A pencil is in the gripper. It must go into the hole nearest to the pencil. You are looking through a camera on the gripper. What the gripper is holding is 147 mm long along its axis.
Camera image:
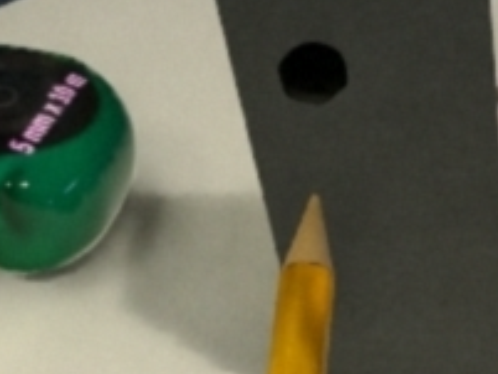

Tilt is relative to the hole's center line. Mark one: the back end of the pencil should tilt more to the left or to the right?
right

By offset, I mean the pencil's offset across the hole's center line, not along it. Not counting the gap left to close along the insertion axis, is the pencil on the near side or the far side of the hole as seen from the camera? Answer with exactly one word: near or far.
far

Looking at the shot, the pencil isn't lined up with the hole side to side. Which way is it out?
Left

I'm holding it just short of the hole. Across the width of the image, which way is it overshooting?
To the left.

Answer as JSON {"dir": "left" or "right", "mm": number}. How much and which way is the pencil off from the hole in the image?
{"dir": "left", "mm": 0.6}

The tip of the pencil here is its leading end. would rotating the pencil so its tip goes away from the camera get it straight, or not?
yes

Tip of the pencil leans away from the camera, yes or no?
No

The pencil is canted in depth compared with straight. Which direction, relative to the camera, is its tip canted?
Toward the camera
